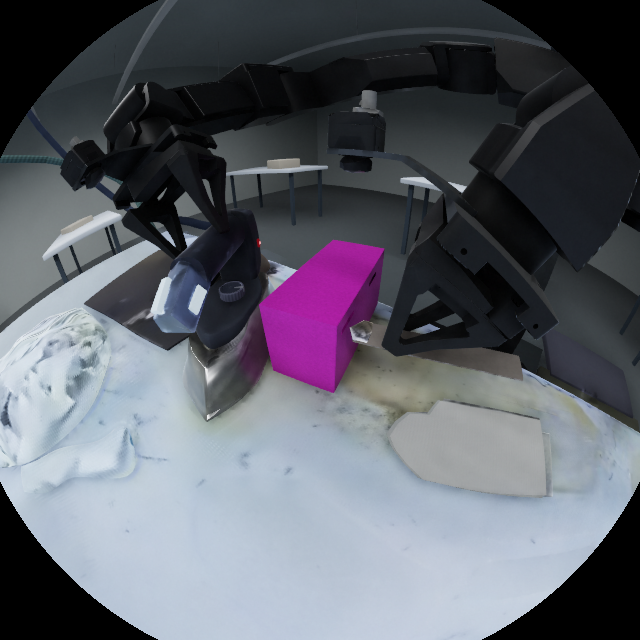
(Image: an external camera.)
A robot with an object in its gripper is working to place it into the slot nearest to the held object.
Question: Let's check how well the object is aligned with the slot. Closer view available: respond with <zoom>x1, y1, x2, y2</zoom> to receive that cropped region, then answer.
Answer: <zoom>340, 260, 500, 420</zoom>
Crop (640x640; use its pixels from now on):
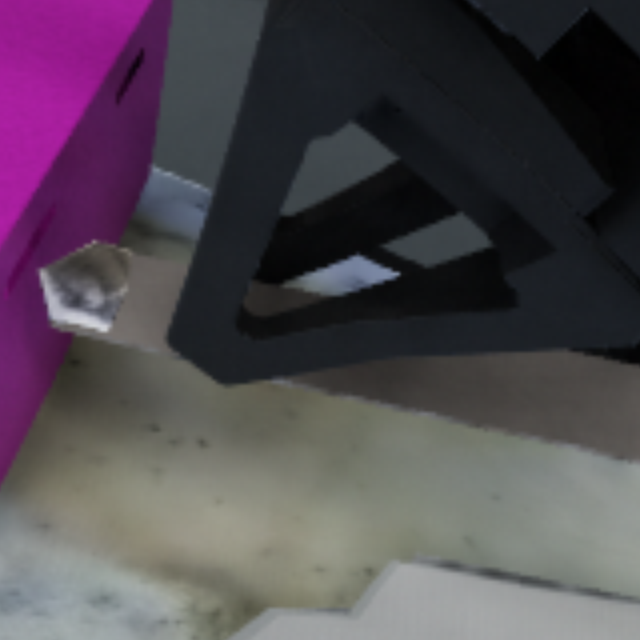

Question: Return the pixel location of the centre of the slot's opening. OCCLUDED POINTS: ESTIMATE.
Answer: (31, 246)

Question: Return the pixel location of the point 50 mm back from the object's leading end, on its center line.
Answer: (296, 333)

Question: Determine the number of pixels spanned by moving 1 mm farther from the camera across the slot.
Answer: 1.2

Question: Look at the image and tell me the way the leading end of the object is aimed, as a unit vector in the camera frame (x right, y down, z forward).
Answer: [-0.90, -0.21, 0.38]

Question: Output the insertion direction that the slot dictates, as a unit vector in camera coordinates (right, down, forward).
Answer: [-0.91, -0.25, 0.34]

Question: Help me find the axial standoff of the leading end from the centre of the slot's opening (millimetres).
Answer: 1.9 mm

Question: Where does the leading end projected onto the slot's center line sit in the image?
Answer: (41, 249)

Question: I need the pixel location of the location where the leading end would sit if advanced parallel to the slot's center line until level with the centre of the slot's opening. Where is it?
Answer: (29, 271)

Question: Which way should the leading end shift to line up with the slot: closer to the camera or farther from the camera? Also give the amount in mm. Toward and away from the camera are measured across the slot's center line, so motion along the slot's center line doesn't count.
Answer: Unclear from this view: probably between 14.0 mm closer and 0.0 mm. I'd look again from closer, or from another side.

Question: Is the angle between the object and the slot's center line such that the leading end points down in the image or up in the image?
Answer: Down

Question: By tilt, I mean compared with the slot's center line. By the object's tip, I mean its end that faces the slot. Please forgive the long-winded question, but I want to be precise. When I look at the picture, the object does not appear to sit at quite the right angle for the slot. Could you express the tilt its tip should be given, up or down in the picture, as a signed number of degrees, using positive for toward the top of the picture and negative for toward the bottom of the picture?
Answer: +2°

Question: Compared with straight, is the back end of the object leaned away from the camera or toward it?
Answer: Toward the camera
